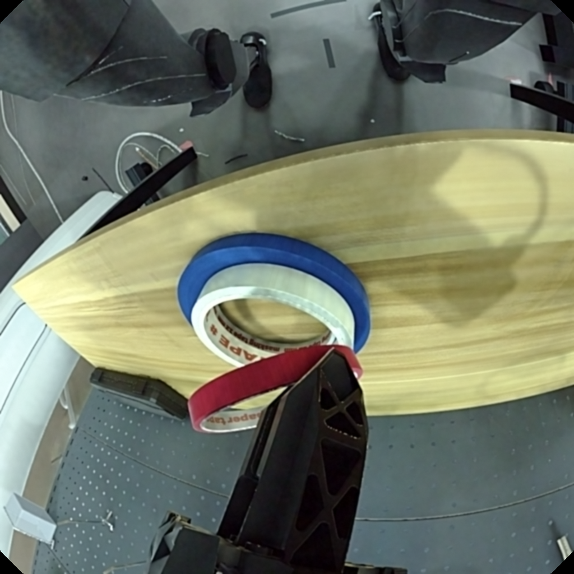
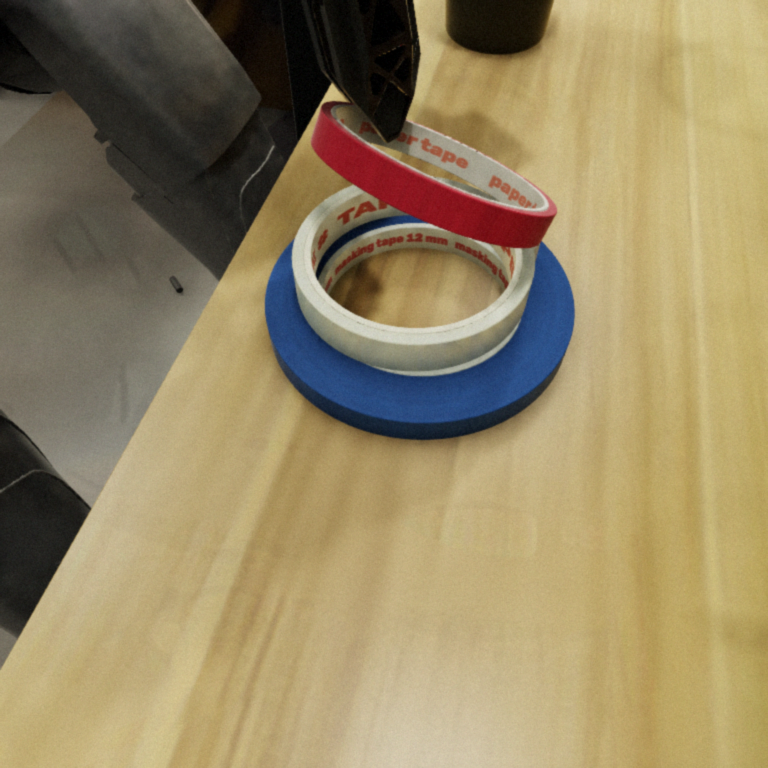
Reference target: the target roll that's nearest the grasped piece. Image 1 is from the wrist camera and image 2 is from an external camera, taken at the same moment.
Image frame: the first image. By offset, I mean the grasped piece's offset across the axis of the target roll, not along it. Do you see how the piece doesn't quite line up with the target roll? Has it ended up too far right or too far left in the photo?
It's ended up too far right.

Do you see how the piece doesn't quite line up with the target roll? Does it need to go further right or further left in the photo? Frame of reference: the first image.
It needs to go further left.

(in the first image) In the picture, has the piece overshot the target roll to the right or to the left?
It has overshot to the right.

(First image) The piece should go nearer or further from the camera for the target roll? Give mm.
Further, 1.1 mm.

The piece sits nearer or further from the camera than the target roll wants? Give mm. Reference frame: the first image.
Nearer, 1.1 mm.

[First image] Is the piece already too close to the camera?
Yes

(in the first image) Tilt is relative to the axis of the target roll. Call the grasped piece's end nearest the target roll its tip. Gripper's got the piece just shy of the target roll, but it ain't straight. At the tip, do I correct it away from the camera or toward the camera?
Away

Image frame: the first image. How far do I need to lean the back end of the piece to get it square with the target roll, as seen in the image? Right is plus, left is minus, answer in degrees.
-30°
